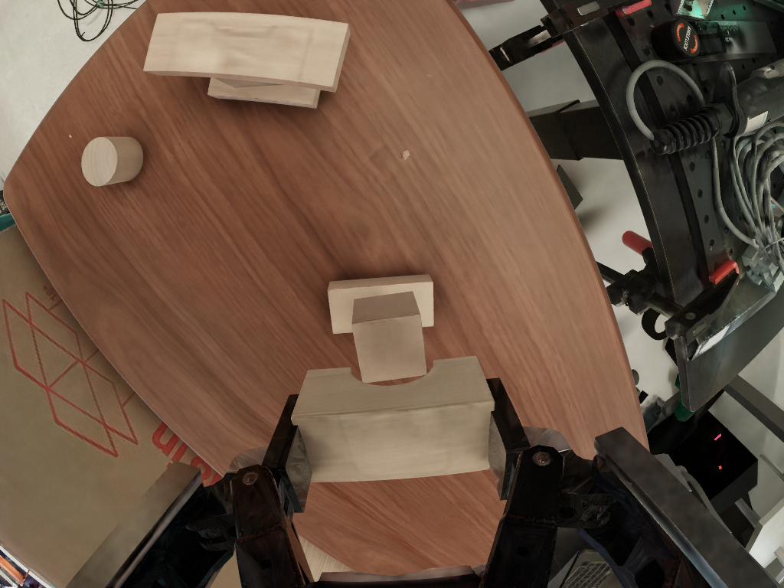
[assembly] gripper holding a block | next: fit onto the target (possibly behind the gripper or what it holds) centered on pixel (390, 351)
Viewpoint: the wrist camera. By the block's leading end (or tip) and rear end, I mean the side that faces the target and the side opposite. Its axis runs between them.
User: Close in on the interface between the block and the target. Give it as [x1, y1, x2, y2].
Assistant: [250, 270, 540, 560]
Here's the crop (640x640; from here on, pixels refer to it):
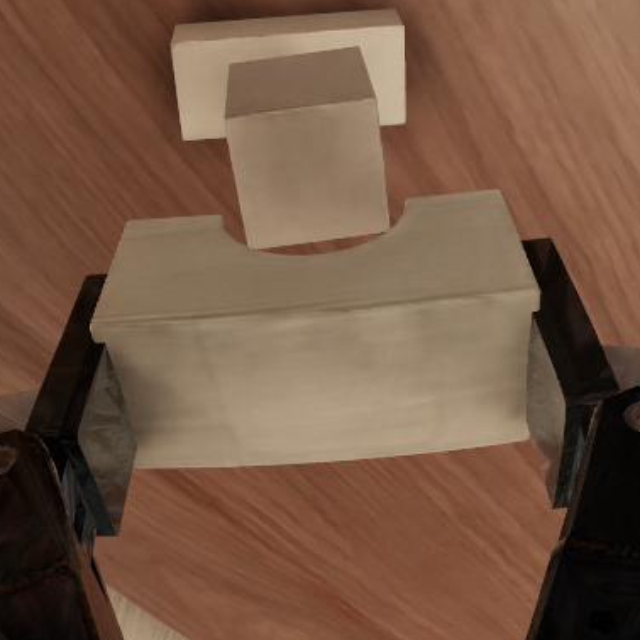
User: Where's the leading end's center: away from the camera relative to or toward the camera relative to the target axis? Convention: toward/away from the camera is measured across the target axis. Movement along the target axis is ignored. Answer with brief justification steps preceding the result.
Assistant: Leading end at (319, 279), target at (310, 178)
Gap along the axis ≈ 26.1 mm
Pushed straight on, it lands at (310, 201)
Its miss has a component of 22.8 px away from the camera
Scale that way ≈ 4.45 px/mm
Offset = 22.8 / 4.45 = 5.1 mm
So: Away
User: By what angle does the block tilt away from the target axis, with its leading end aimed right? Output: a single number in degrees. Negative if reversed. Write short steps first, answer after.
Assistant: Leading end at (319, 279)
20 mm back along its center line: (321, 354)
If it were straight, that would be at (328, 356)
The difference has a component of 7.4 px left
At about 6.74 px/mm, that's 7.4 / 6.74 = 1.1 mm
Its rear end leans asin(1.1 / 20) = 3° that way, so its leading end points right
So: 3
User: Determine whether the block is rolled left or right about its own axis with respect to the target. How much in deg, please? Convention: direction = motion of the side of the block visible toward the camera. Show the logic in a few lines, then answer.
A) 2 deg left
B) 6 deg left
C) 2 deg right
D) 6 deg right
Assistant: Across its leading end, its midline runs from (143, 290) to (499, 261)
Matched to the target, that would run from (144, 295) to (499, 256)
So it's rolled about 2° right
So: C
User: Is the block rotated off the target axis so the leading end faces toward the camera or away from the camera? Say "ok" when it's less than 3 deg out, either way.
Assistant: ok
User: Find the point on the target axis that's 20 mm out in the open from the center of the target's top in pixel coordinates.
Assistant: (316, 234)
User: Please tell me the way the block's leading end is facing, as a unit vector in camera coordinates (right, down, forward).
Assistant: [0.00, -0.33, 0.94]
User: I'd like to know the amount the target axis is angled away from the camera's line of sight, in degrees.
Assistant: 29 deg
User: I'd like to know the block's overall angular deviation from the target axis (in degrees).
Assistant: 3 deg
